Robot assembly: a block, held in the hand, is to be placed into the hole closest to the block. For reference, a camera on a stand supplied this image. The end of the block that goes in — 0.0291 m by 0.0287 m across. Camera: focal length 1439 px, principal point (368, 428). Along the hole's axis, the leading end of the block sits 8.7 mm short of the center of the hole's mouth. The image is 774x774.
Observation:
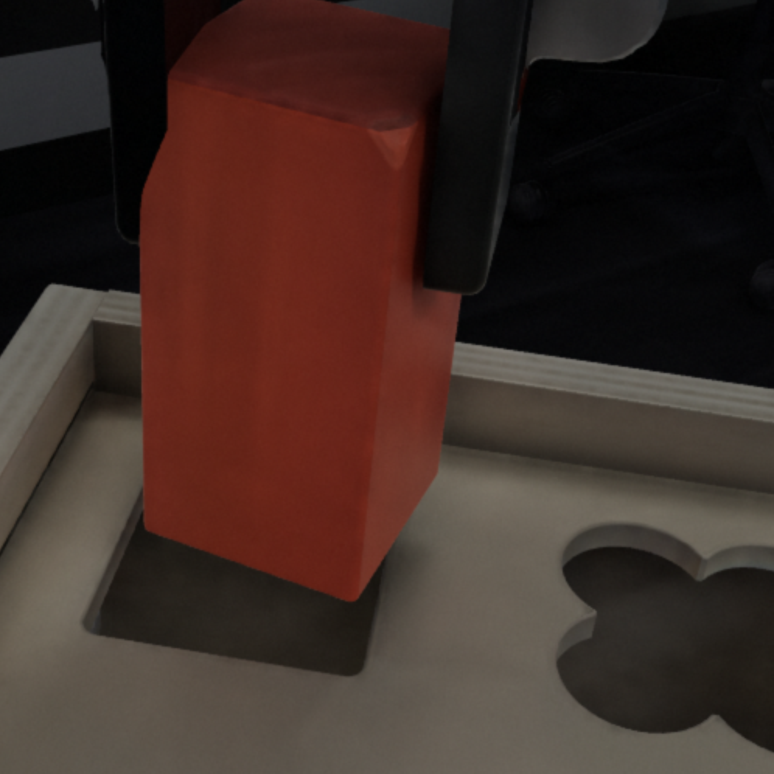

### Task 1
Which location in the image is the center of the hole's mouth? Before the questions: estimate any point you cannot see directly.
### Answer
(249, 561)

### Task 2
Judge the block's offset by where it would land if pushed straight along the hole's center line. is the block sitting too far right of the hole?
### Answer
yes

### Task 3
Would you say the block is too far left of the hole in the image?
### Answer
No

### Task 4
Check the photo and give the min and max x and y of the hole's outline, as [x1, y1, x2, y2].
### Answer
[77, 461, 398, 678]

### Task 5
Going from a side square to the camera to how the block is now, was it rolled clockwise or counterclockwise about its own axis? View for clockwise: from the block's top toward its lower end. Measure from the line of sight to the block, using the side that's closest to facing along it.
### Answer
clockwise

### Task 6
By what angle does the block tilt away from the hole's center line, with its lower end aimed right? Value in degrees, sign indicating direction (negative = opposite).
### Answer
1

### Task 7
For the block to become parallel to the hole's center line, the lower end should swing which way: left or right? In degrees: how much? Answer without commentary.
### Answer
1 degree left

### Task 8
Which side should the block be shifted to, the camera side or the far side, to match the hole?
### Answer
The camera side, 1.7 mm.

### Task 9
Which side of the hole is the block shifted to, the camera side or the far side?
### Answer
The far side, 1.7 mm.

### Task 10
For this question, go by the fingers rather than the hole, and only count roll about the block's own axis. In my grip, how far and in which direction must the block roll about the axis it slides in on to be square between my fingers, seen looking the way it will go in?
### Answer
13° counterclockwise

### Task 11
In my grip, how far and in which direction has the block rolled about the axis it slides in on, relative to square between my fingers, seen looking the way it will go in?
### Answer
13° clockwise

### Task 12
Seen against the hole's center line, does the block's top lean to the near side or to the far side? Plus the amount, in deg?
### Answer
0 degrees

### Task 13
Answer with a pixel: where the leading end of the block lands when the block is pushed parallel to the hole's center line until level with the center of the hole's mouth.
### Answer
(291, 555)

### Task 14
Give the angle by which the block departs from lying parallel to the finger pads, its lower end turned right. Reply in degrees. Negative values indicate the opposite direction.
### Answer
0

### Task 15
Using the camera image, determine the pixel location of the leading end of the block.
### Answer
(296, 503)

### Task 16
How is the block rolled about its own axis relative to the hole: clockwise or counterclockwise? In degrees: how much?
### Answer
14 degrees clockwise

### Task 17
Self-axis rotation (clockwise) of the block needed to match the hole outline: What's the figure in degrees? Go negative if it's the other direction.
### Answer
-14
